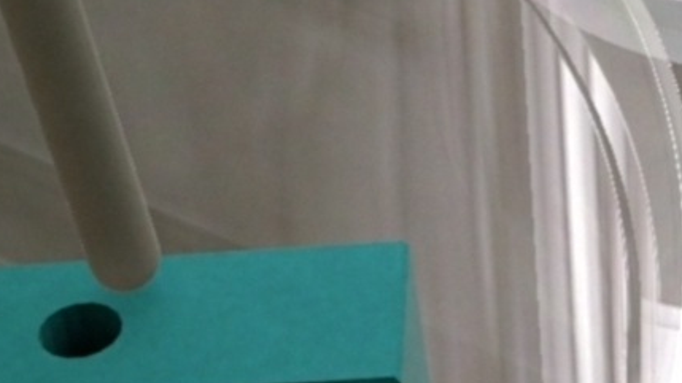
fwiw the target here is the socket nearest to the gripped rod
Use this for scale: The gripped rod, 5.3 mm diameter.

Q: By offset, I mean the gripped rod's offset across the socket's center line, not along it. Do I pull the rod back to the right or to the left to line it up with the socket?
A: left
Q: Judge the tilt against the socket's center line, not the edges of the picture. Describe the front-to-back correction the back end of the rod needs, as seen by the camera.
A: Leaning away from the camera
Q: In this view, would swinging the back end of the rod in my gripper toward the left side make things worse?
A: Yes
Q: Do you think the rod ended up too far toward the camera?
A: No
